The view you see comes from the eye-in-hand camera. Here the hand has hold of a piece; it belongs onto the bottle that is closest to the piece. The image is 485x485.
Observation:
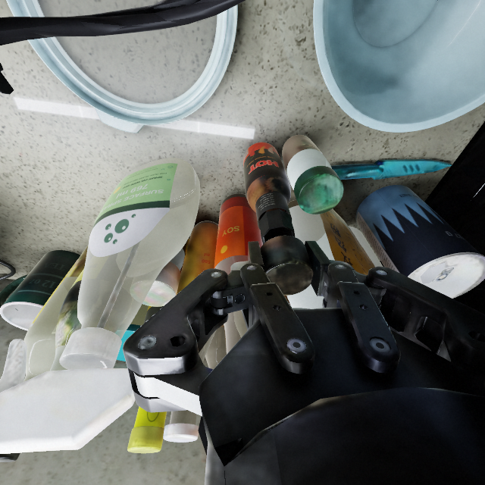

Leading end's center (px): [281, 253]
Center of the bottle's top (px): [278, 238]
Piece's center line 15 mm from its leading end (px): [285, 269]
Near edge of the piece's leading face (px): [278, 235]
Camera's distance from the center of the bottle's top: 19.5 cm
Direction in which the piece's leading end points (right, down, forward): [-0.02, -0.65, 0.76]
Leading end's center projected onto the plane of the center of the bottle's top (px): [277, 232]
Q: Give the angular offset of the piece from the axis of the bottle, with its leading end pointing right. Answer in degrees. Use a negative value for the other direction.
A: 0.1
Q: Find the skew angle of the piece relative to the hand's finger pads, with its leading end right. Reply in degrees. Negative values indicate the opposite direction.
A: -0.1
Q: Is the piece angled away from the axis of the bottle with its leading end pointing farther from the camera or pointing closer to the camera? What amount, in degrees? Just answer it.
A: 1.6 degrees farther
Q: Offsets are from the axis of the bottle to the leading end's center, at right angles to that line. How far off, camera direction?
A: 6.9 mm too close to the camera.
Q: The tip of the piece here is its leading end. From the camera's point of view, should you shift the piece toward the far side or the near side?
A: The far side
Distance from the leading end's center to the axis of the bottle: 0.69 cm
